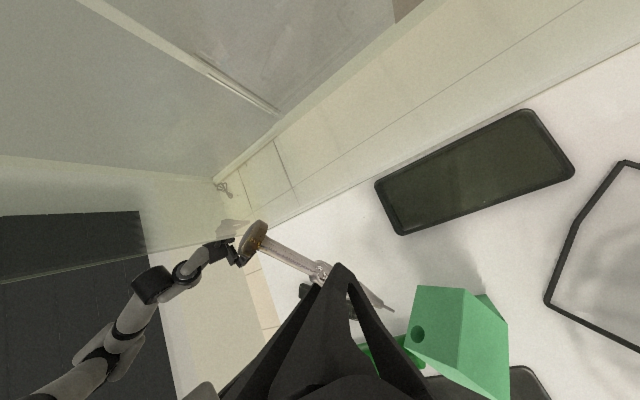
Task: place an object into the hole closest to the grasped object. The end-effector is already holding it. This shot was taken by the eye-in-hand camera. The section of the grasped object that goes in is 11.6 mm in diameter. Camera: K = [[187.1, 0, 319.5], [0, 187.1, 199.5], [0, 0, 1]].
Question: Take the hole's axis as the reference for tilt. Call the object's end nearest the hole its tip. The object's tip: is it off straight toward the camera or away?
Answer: Away, by 16°.
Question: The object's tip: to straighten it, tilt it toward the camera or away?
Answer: Toward, by 16°.
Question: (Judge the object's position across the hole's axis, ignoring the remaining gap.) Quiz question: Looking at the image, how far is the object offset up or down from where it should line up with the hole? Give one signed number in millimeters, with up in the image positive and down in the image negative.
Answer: +3.2 mm
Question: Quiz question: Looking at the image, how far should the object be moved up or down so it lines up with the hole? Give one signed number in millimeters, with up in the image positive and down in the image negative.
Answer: -3.2 mm
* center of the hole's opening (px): (417, 334)
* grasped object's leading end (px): (393, 311)
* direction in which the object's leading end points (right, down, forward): [0.72, 0.54, 0.43]
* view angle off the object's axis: 33°
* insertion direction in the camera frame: [0.77, 0.62, 0.15]
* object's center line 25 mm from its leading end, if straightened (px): (370, 293)
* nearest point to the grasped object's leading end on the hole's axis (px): (391, 314)
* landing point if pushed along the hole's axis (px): (419, 330)
